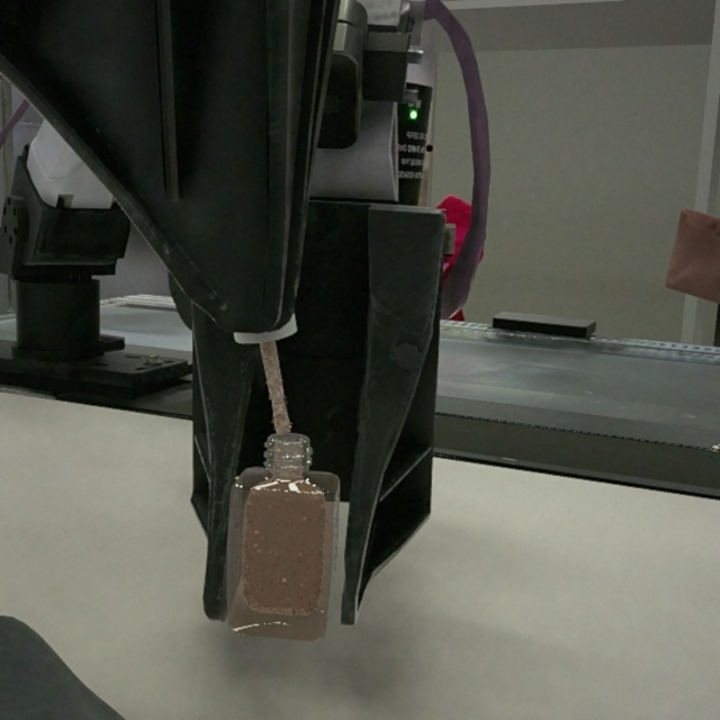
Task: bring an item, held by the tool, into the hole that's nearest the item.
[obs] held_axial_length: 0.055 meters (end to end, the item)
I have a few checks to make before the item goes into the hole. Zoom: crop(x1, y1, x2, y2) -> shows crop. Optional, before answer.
crop(200, 300, 390, 490)
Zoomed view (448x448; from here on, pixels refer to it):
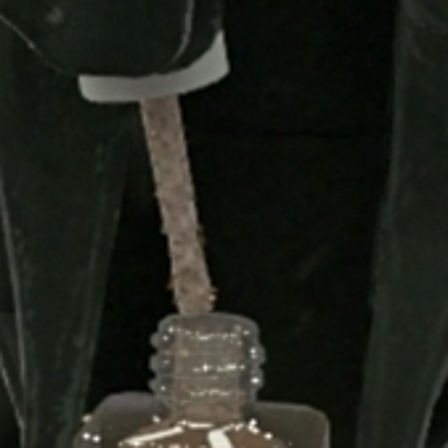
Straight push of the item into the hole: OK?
Not yet. Swing the item's upper end 11° right and 4° away from the camera, pivoting on its bottom. Shift the item 0.09 cm right and 0.52 cm away from the camera. Then push it straight in.
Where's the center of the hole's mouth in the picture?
(208, 324)
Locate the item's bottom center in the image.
(199, 315)
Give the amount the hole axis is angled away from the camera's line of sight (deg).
74°
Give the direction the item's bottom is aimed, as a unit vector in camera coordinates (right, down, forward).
[0.14, 0.96, 0.25]
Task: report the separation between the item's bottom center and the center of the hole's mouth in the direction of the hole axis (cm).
0.25 cm
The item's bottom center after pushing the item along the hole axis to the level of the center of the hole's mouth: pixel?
(199, 338)
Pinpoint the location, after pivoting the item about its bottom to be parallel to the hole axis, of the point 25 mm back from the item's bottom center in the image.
(205, 76)
